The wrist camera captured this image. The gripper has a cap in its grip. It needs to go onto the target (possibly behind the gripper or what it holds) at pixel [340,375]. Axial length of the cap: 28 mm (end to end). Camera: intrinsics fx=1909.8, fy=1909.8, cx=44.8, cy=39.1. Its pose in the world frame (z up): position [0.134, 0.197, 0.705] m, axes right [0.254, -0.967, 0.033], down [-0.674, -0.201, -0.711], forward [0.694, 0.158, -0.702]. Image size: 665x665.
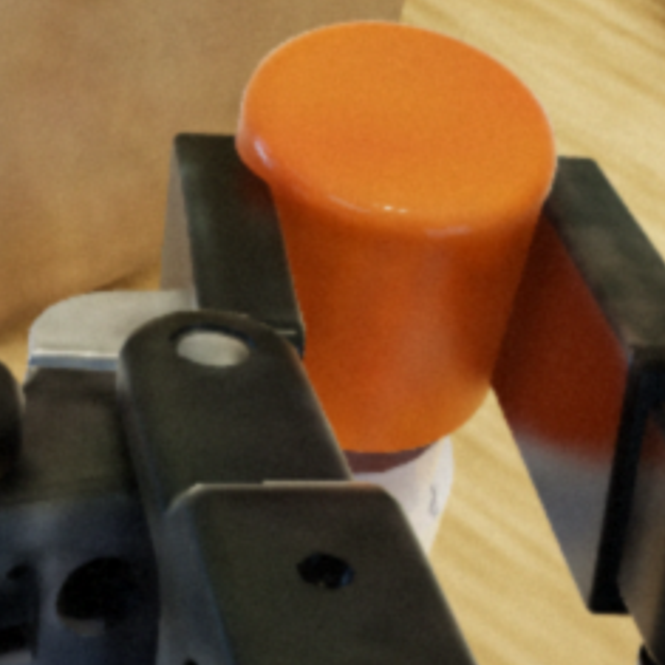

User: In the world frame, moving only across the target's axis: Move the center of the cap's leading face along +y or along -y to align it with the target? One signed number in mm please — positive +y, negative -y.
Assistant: -0.1

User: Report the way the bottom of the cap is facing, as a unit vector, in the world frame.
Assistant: [-0.09, 0.00, -1.00]

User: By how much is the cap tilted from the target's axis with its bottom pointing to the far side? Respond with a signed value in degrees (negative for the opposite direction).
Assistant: -5.2

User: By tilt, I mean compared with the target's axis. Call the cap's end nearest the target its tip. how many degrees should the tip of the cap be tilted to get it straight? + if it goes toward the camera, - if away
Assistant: -5.2°

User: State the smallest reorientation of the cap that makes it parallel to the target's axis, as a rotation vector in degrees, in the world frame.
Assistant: [0, -5, 0]

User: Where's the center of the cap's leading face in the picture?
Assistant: (349, 338)

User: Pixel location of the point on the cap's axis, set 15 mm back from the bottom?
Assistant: (376, 222)

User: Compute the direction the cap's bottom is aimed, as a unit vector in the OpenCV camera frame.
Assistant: [-0.06, 0.77, 0.64]

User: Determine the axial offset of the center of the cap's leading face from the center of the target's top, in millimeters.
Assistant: 5.9

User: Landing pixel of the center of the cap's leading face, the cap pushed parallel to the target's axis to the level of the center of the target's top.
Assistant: (339, 376)
